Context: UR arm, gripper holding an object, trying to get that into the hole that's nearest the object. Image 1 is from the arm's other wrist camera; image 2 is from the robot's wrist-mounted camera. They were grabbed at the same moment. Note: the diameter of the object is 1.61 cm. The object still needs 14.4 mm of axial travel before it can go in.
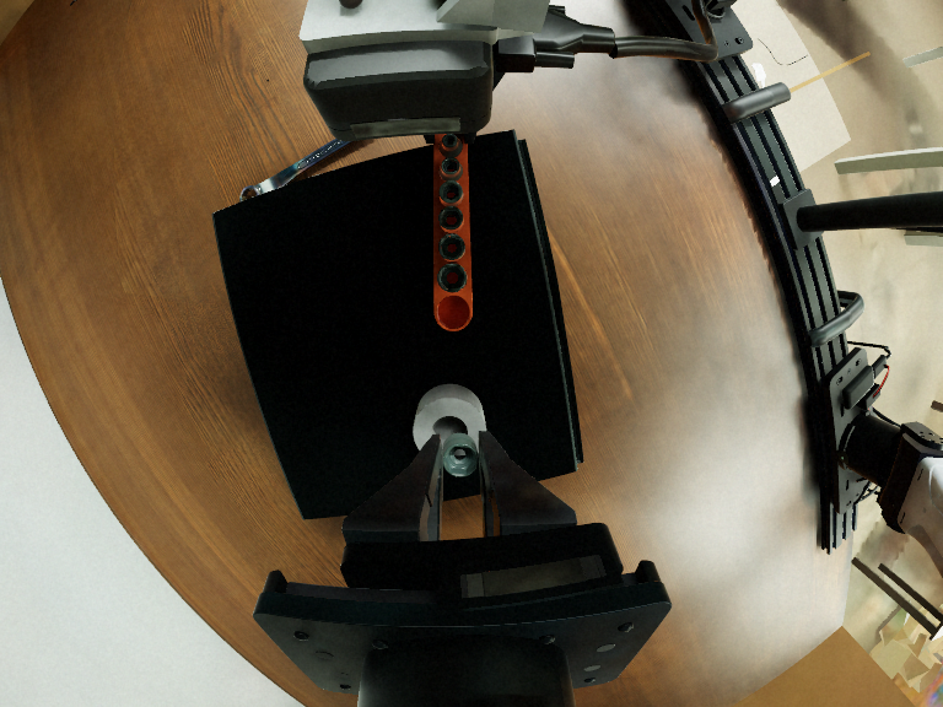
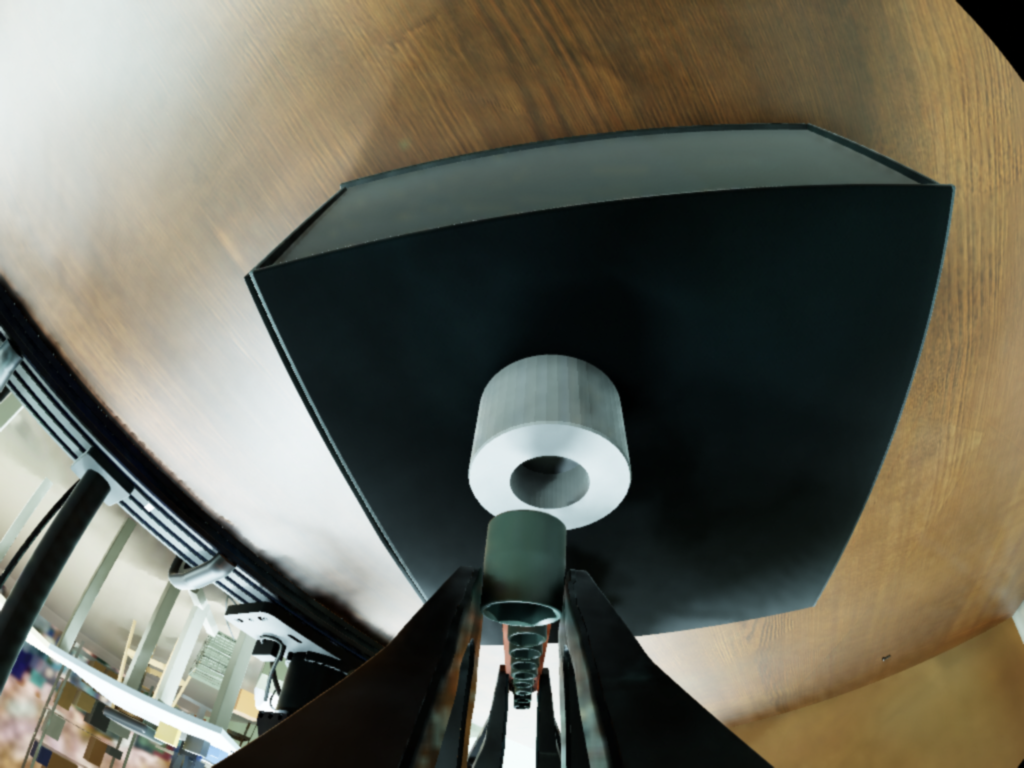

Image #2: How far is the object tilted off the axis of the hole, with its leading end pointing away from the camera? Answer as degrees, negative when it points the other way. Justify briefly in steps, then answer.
Leading end at (527,527)
10 mm back along its center line: (524,571)
If it were straight, that would be at (525,568)
The difference has a component of 4.2 px away from the camera
At about 2.67 px/mm, that's 4.2 / 2.67 = 1.6 mm
Its rear end leans asin(1.6 / 10) = 9° that way, so its leading end points towards the camera
=> -9
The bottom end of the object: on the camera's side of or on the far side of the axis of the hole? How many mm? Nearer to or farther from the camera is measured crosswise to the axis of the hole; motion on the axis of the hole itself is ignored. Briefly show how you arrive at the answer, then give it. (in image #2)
Image #2: leading end at (527,527), hole at (549,483)
Image #1: leading end at (459,448), hole at (449,432)
Let g be the gap along the axis, d the offset away from image #2's camera, and s the offset to the right in image #2
s ≈ -4.6 mm
In image #2 it looks 9.0 mm out along the axis: 0.75 g + 0.66 d + 0.02 s = 9.0
In image #1 it looks 7.5 mm out along the axis: 0.38 g - 0.92 d + 0.07 s = 7.5
Solving: g = 14.4 mm, d = -2.6 mm
=> Camera's side, 2.6 mm
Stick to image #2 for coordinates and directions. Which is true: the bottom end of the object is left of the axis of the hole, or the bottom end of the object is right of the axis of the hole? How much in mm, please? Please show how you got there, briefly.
Leading end at (527,527), hole at (549,483)
Gap along the axis ≈ 14.4 mm
Pushed straight in, it lands at (529,476)
Its miss has a component of 20.1 px left
Scale that way ≈ 4.42 px/mm
Offset = 20.1 / 4.42 = 4.5 mm
=> Left, 4.5 mm
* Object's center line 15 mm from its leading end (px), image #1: (460,458)
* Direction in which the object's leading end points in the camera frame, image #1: [-0.06, -0.04, 1.00]
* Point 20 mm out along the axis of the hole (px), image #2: (548,556)
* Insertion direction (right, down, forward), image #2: [0.06, -0.60, 0.79]
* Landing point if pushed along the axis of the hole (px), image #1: (458,437)
